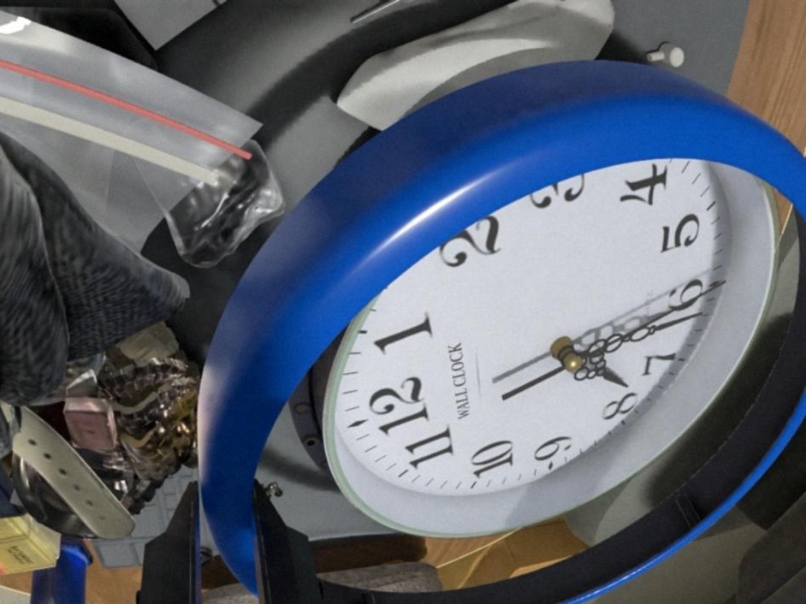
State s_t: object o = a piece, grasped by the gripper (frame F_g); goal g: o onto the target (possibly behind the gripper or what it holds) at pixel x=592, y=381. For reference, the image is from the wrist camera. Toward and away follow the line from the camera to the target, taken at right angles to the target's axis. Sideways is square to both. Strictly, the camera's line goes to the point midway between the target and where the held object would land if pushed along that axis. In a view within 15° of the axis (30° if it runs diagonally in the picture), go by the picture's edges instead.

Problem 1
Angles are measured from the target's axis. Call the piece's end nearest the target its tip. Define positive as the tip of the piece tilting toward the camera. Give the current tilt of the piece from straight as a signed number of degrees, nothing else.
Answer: -4.1

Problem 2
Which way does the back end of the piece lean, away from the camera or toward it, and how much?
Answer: Toward the camera, 4.1 degrees.

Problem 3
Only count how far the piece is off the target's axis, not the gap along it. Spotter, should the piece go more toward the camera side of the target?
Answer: No

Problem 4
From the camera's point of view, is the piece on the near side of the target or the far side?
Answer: The near side.
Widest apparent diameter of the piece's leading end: 658 px
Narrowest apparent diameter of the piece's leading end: 462 px
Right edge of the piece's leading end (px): x=800, y=227
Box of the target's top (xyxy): [325, 107, 782, 540]
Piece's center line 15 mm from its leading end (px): x=568, y=452
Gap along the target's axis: 17.5 mm
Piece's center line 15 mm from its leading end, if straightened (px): x=570, y=452
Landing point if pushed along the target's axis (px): x=530, y=387
